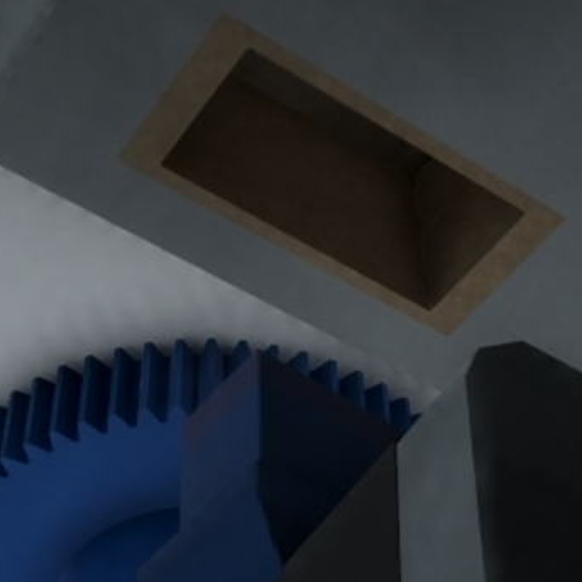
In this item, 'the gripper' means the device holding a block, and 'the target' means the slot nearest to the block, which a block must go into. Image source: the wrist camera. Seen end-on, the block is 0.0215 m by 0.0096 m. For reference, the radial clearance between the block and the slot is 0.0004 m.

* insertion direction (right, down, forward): [-0.03, -0.71, 0.71]
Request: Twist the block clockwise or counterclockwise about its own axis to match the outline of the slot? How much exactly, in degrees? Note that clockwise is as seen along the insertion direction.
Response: counterclockwise, 4°
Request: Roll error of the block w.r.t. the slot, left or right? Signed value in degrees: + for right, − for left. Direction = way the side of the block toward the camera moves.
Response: 4
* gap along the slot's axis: 24.7 mm
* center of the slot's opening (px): (346, 189)
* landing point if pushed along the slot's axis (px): (339, 192)
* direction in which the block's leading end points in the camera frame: [-0.04, -0.70, 0.71]
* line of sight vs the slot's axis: 36°
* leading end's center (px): (358, 463)
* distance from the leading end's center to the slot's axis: 0.5 mm
